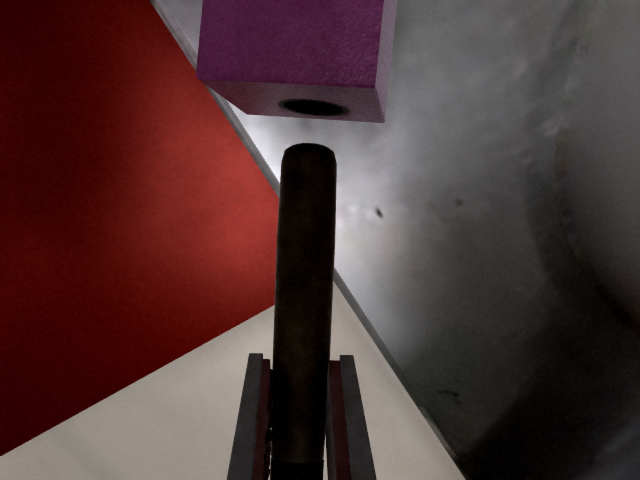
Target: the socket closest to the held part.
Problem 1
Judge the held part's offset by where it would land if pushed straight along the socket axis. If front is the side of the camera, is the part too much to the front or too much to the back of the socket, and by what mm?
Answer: Too much to the back, 3.3 mm.
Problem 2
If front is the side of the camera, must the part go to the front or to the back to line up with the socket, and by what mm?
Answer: To the front, 3.3 mm.
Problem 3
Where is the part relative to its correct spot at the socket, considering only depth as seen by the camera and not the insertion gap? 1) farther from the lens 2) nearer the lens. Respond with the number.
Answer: 1
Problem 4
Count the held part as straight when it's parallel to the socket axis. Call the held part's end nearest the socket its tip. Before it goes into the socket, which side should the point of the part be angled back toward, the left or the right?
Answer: It should be angled back toward the right.
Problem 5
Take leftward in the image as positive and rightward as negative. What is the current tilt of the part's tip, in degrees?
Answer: 3°
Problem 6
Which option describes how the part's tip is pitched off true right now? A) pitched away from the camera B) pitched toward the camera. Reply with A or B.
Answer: A
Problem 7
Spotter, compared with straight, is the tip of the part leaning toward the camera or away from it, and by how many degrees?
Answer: Away from the camera, 11°
